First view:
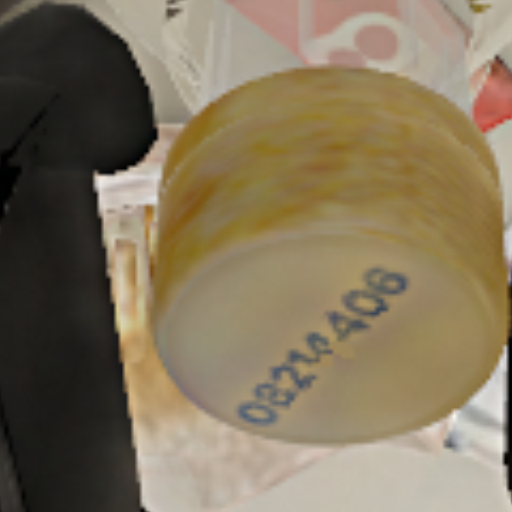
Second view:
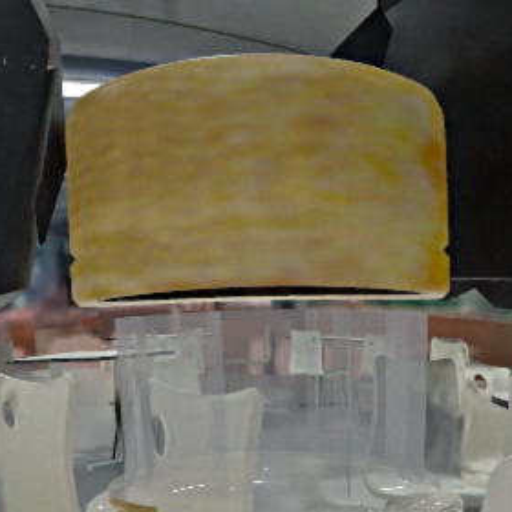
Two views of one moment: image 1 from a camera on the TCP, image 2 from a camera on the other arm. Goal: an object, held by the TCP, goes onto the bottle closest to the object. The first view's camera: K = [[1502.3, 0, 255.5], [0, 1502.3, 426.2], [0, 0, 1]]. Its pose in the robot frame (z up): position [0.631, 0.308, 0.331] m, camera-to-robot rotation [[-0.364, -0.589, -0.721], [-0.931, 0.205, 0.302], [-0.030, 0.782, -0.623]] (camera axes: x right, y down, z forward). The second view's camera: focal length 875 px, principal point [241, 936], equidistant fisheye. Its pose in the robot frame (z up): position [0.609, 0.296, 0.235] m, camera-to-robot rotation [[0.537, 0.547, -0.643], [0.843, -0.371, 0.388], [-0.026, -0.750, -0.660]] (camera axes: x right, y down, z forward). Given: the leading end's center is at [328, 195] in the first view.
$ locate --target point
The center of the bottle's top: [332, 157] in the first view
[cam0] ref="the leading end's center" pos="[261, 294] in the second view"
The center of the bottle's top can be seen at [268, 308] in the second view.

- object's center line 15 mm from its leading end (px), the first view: [329, 329]
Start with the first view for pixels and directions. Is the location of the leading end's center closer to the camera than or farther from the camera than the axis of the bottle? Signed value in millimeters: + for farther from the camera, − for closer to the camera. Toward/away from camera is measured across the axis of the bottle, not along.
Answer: 3
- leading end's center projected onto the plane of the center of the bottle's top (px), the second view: [261, 308]
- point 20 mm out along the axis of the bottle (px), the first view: [332, 332]
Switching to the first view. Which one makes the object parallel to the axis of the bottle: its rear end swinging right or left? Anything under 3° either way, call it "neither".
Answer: neither
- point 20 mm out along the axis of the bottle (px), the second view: [262, 68]
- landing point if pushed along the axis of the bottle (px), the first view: [328, 186]
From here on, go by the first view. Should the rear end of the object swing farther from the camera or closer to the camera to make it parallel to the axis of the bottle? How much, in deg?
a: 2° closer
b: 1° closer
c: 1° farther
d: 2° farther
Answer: a
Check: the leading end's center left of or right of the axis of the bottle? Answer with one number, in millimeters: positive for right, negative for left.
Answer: 0
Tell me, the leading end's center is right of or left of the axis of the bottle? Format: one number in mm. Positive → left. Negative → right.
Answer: 0
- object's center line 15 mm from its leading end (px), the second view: [254, 122]
